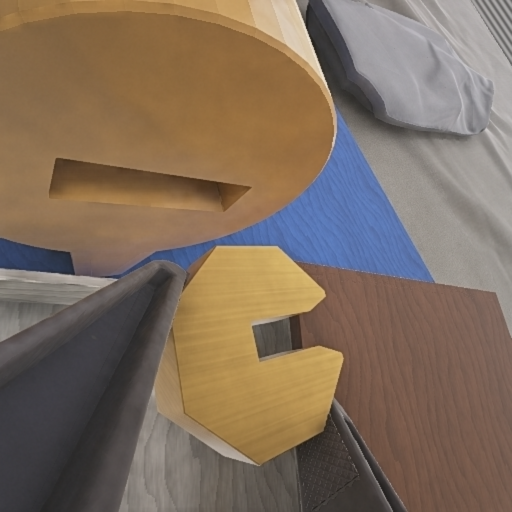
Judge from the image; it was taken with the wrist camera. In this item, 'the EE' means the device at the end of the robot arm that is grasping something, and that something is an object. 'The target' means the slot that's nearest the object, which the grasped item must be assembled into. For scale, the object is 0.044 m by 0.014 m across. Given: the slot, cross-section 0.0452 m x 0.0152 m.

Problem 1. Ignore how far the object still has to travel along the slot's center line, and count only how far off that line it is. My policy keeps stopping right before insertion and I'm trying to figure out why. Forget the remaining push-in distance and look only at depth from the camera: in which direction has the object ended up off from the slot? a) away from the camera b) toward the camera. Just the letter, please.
a
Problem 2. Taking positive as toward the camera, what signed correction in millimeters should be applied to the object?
+7 mm
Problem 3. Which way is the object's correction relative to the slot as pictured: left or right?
Left
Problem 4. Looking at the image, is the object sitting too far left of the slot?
No
